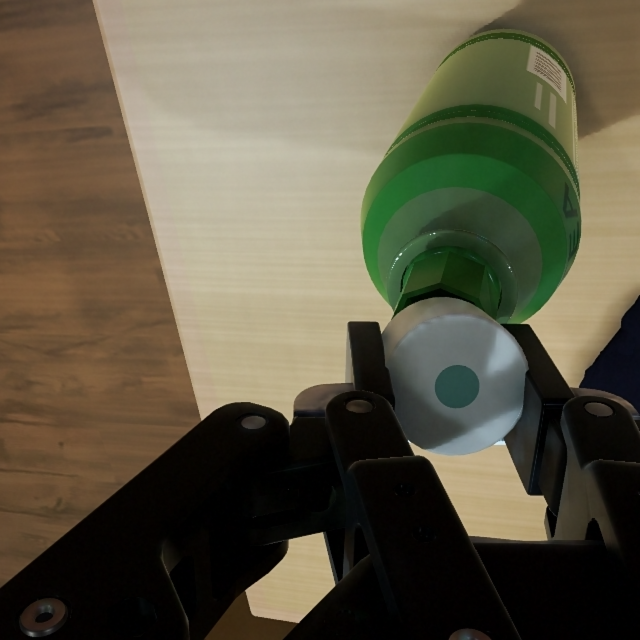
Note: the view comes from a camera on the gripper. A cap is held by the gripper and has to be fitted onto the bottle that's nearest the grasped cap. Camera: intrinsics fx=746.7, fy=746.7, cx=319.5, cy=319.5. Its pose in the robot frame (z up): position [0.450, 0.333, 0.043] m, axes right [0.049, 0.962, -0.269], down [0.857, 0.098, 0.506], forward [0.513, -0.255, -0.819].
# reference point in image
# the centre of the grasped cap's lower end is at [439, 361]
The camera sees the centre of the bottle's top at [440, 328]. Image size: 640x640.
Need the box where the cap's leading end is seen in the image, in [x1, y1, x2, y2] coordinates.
[373, 296, 504, 423]
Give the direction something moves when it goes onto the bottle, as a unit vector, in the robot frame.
[0.00, 0.00, -1.00]
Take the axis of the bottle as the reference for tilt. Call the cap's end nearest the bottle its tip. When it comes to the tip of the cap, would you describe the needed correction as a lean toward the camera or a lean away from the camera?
Toward
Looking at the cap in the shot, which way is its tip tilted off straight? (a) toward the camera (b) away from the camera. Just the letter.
b
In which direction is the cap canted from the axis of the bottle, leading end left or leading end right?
left
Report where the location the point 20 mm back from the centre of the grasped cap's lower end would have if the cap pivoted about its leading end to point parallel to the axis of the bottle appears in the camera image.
[426, 414]
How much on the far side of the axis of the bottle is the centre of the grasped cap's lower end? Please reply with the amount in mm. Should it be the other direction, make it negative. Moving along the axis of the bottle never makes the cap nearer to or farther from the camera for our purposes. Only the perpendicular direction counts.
2
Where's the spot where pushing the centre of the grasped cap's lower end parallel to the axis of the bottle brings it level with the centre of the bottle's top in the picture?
[445, 338]
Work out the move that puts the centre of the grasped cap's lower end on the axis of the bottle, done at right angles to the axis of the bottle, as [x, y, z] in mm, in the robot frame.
[-2.6, -1.2, 0.0]
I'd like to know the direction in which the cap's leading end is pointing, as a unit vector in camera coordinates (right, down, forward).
[-0.01, -0.19, 0.98]
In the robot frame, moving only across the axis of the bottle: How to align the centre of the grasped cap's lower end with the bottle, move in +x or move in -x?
-x
